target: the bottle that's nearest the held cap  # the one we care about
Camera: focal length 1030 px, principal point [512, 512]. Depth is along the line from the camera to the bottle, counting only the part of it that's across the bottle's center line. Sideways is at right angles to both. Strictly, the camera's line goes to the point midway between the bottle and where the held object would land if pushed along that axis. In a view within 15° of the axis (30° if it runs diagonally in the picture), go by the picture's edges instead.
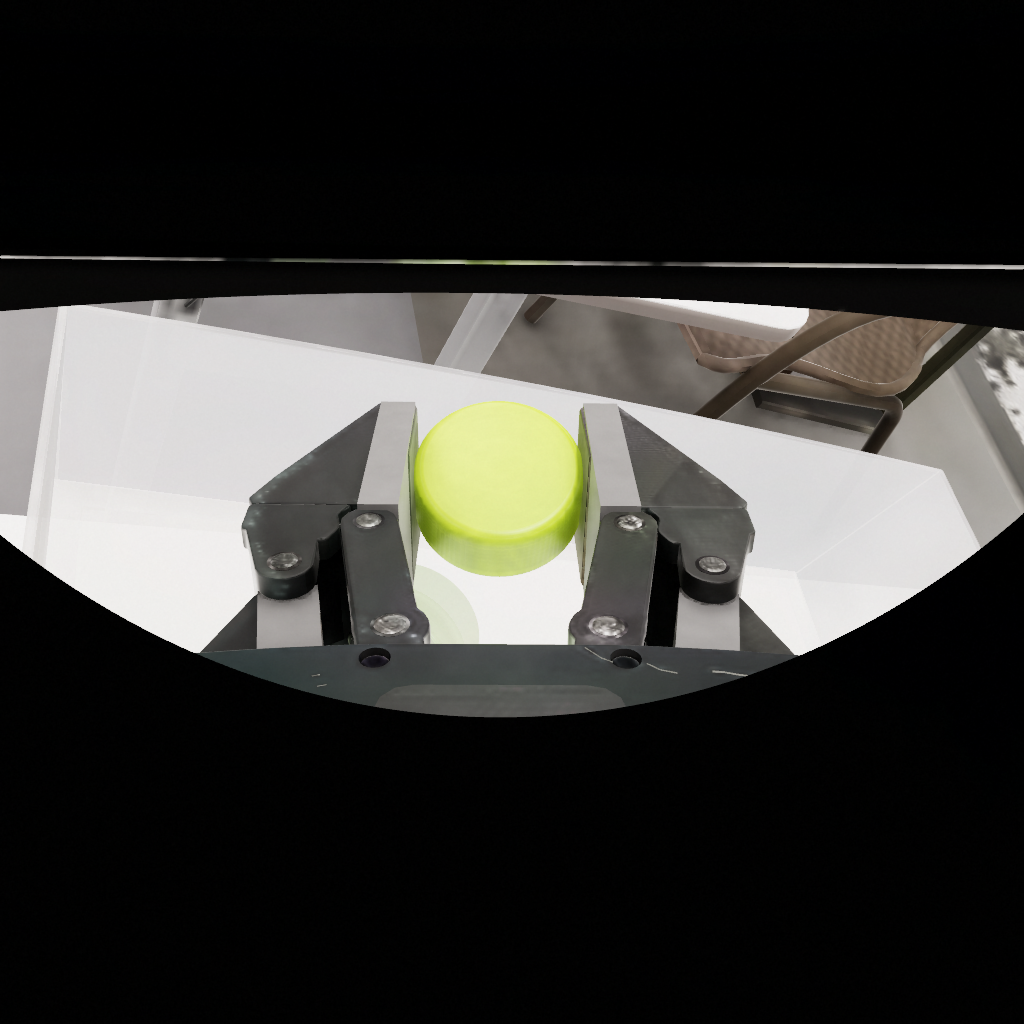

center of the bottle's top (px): [415, 621]
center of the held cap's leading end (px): [498, 503]
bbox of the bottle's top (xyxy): [349, 562, 478, 686]
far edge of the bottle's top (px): [447, 577]
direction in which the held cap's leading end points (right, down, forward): [-0.02, 0.52, 0.86]
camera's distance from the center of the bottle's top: 19.2 cm
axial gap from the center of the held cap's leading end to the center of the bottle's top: 21.4 mm
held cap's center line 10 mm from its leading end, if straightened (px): [521, 470]
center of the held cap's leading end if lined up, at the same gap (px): [459, 560]
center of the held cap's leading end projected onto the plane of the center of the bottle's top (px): [454, 565]
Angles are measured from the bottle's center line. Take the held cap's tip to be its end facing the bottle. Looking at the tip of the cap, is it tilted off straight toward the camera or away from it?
Away
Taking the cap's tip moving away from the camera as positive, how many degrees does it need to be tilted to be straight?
-17°
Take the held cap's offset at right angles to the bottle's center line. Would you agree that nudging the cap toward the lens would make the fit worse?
No
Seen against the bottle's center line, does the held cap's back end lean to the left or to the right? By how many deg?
left, 17 degrees
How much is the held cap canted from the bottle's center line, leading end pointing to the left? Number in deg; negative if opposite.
-17
